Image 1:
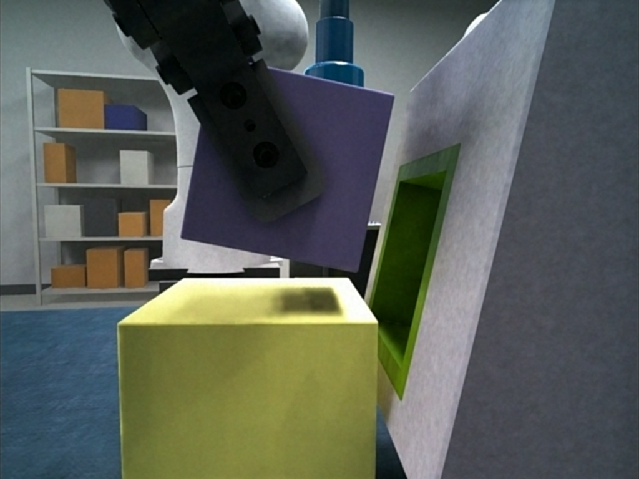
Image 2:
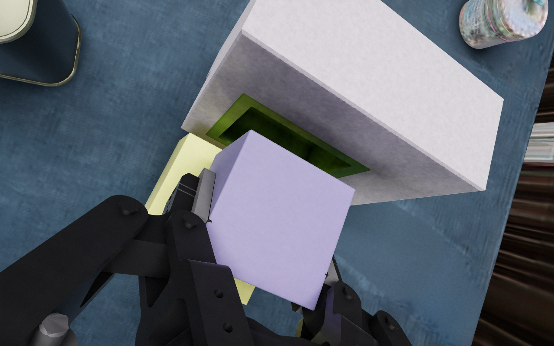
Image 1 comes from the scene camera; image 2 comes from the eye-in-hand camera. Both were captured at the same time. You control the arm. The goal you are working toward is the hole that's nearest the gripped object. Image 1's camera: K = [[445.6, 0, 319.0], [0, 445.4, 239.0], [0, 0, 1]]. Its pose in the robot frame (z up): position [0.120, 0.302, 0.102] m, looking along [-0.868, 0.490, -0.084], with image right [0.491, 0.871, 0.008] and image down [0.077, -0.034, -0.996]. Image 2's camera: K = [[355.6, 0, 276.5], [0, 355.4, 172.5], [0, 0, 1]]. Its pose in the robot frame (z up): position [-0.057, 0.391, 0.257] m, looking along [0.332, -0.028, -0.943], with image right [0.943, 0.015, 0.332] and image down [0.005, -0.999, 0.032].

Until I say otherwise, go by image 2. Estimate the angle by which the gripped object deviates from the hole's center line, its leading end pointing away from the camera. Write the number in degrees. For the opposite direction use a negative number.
0
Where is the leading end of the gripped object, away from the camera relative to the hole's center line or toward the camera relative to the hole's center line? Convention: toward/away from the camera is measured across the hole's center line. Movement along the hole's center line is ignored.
toward
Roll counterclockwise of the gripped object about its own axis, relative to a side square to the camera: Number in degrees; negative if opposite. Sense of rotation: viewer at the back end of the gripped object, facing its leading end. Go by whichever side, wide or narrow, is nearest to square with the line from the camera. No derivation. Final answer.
-19
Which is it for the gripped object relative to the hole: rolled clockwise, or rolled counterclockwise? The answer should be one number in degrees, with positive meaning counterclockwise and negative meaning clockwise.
0
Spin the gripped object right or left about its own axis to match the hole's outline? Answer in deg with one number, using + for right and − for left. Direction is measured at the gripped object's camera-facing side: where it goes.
0
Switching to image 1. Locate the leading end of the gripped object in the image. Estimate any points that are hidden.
(363, 188)
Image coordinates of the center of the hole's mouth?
(400, 258)
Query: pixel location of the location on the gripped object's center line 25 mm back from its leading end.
(289, 172)
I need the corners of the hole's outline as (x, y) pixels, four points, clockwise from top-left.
(399, 181), (447, 170), (401, 369), (369, 318)
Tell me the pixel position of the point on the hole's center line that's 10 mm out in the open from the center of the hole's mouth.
(371, 252)
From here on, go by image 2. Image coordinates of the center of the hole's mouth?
(279, 150)
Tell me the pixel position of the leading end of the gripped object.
(279, 170)
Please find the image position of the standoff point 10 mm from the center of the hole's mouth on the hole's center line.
(272, 167)
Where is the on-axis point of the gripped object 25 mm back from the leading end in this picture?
(258, 221)
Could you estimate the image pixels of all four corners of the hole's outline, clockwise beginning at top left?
(217, 137), (251, 106), (352, 166), (298, 181)
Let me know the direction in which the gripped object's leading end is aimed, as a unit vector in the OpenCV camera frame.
[0.37, -0.88, 0.30]
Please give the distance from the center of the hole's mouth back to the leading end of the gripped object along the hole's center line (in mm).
16.6
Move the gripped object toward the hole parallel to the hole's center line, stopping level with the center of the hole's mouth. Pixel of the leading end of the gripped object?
(292, 138)
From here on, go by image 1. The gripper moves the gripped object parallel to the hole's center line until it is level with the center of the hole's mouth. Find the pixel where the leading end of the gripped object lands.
(412, 198)
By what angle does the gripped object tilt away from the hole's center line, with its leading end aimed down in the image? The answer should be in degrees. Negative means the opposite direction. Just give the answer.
-1
